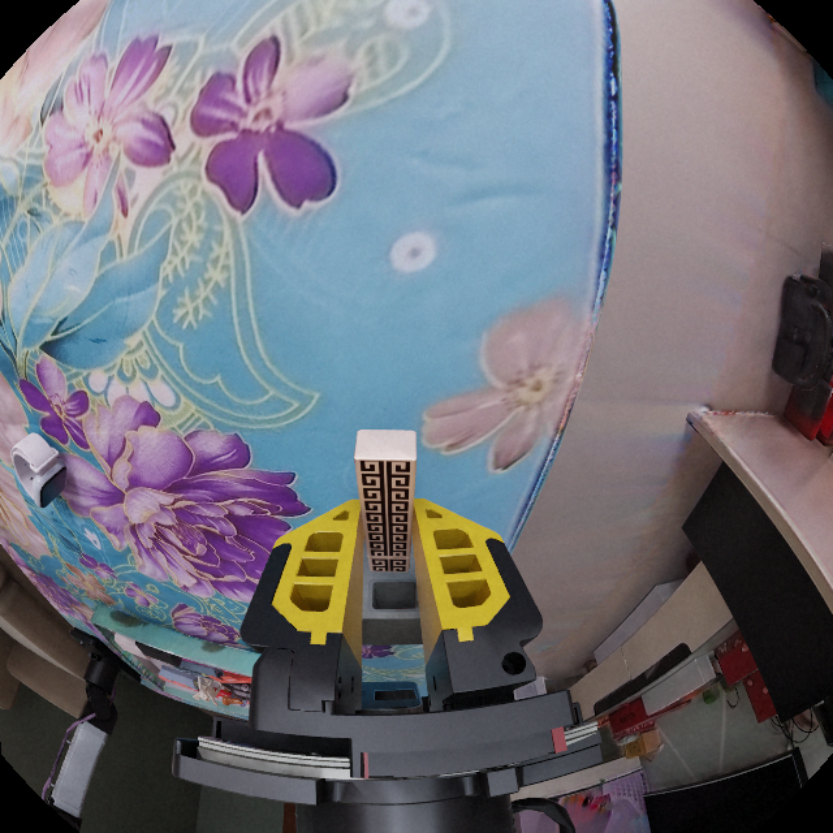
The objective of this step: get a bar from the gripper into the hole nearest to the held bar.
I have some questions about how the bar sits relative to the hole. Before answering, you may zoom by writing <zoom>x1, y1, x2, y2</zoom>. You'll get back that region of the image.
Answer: <zoom>290, 430, 520, 660</zoom>
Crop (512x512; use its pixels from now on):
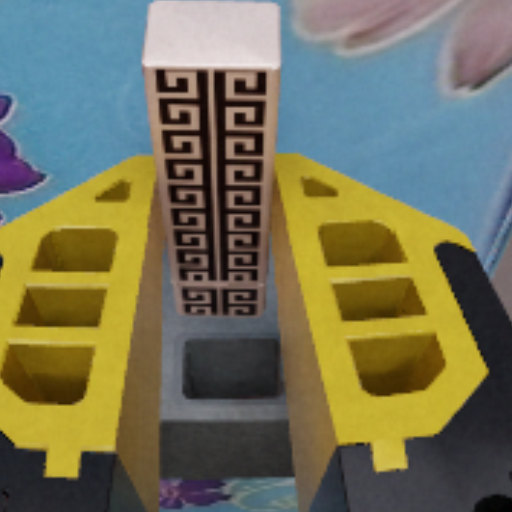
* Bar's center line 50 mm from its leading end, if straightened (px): [211, 120]
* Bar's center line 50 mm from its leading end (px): [214, 159]
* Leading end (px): [220, 292]
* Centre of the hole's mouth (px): [232, 368]
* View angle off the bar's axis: 25 degrees

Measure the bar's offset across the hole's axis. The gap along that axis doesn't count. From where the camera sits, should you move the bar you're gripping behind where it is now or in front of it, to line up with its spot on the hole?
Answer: In front

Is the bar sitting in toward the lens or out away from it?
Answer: out
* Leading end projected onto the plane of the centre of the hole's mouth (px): [223, 341]

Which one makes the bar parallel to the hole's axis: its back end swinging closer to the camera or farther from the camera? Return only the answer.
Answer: Farther

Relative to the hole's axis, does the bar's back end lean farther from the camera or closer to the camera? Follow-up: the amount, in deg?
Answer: Closer, 10 degrees

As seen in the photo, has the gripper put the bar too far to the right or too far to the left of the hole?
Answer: It has put it too far to the left.

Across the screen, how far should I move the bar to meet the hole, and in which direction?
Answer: 1.7 mm to the right
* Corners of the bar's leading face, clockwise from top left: [179, 265], [262, 267], [262, 319], [176, 318]

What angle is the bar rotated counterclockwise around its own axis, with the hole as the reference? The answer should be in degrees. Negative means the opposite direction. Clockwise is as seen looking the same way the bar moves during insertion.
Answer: -1
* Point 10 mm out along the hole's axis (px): [230, 345]
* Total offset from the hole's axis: 7.5 mm
